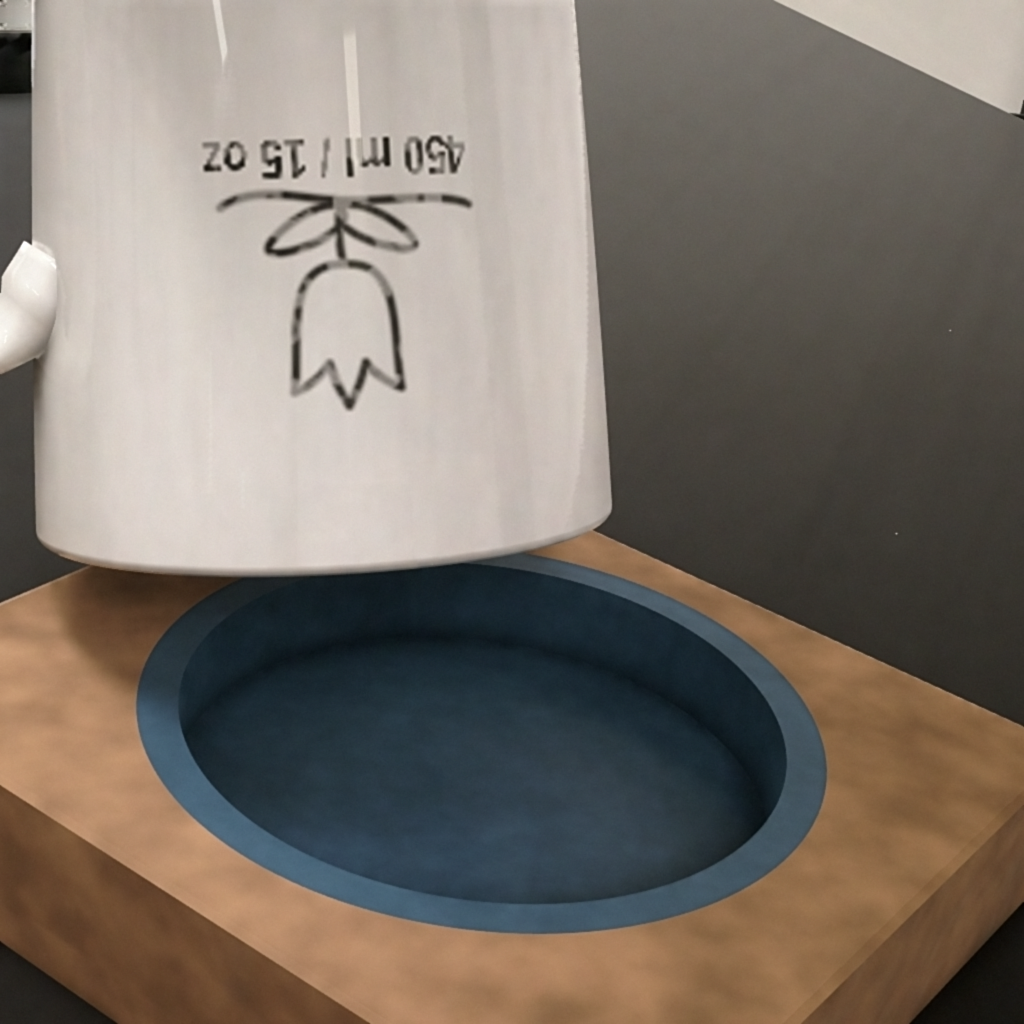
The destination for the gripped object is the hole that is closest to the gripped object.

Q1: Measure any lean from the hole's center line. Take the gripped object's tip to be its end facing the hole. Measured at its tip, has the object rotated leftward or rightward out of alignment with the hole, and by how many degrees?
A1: Rightward, 9°
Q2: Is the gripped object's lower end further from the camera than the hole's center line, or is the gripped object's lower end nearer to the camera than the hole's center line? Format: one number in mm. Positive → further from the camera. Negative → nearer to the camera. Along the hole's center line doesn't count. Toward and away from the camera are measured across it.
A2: 23.8
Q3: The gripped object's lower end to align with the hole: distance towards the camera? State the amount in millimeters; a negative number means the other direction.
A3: 23.8
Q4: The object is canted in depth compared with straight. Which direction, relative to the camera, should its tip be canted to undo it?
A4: Away from the camera
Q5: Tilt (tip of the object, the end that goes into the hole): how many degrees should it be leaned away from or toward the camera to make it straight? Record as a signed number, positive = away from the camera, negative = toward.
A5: 17°
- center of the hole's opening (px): (485,711)
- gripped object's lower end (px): (328,522)
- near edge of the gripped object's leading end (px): (291,581)
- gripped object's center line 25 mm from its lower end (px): (320,355)
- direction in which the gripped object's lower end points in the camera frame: [0.03, 0.98, 0.17]
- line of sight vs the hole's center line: 57 deg
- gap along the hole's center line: 14.8 mm
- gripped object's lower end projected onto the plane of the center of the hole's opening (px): (319,607)
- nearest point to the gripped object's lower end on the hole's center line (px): (498,623)
